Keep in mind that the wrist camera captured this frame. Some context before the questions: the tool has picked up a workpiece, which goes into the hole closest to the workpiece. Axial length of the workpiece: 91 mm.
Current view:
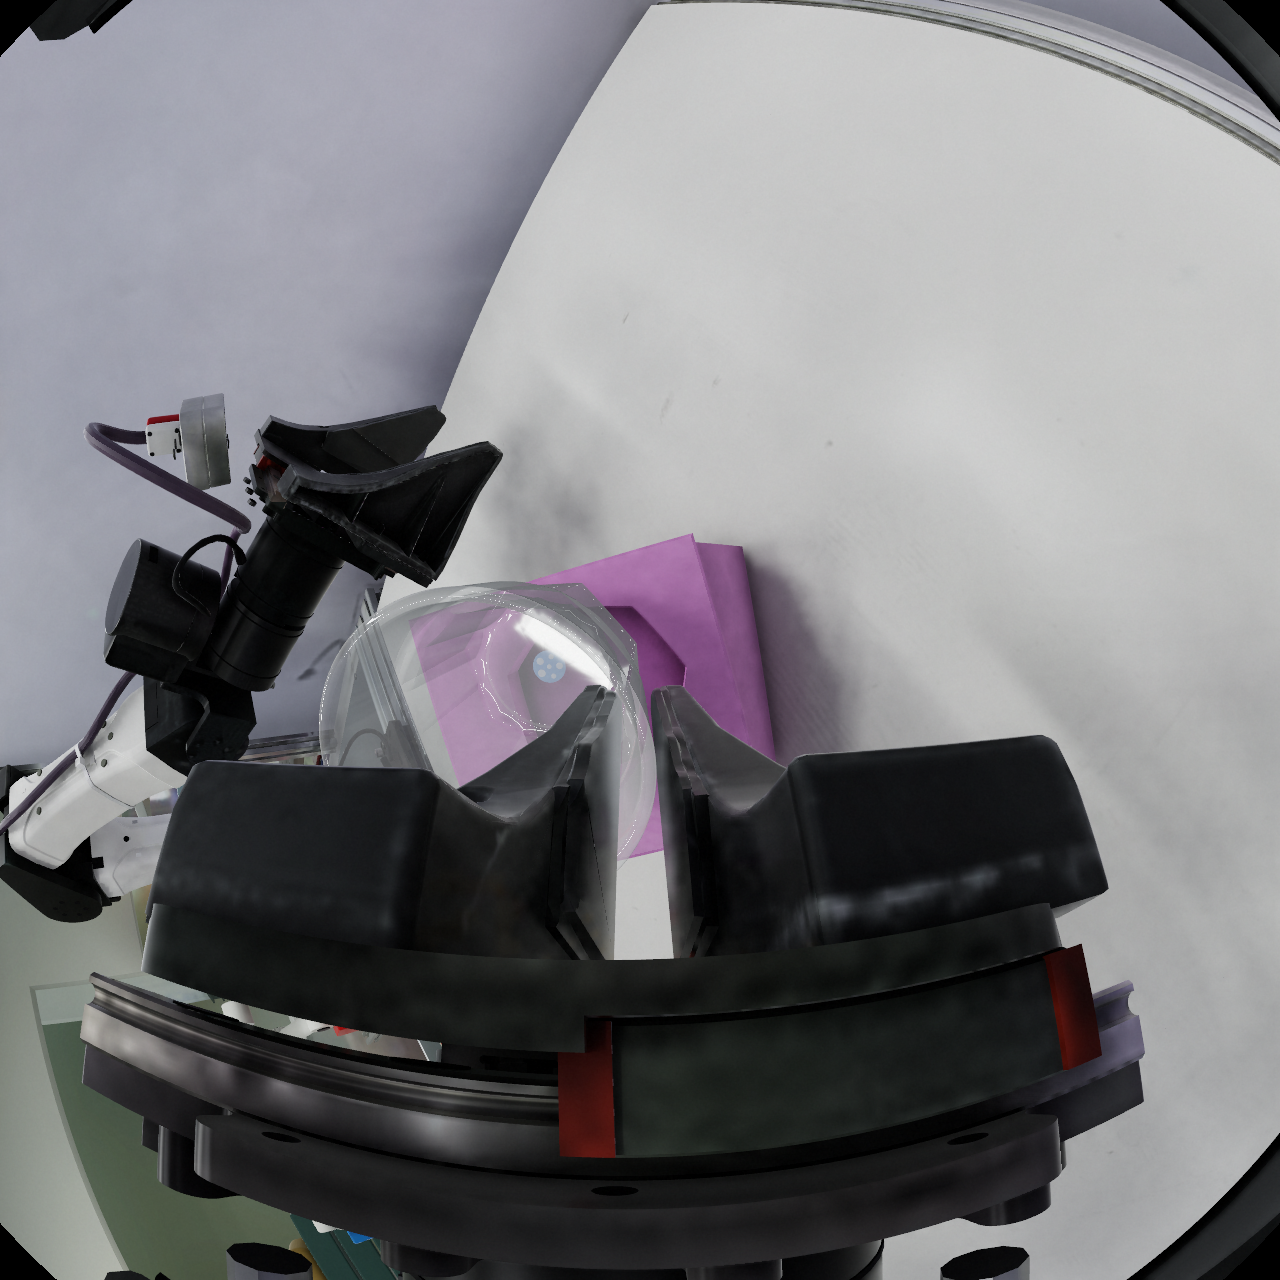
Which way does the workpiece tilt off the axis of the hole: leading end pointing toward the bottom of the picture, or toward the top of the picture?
Up
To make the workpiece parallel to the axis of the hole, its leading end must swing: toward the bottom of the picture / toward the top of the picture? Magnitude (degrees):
Down, 9°
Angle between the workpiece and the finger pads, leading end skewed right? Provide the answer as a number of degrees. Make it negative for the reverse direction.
4
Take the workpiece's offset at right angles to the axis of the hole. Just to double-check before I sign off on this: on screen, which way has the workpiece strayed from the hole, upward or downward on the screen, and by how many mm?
Upward, 10.8 mm
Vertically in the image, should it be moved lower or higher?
Lower
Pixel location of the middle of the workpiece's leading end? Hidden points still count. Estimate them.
(550, 665)
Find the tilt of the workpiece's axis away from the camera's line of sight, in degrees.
20°
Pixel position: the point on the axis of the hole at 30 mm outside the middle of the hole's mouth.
(584, 706)
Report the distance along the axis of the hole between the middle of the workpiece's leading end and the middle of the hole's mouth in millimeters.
Hard to tell from nearly end-on: roughly 0 to 10 mm. A side view would settle it.
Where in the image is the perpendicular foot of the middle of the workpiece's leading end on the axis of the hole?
(594, 695)
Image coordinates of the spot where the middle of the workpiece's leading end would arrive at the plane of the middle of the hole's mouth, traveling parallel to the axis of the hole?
(553, 663)
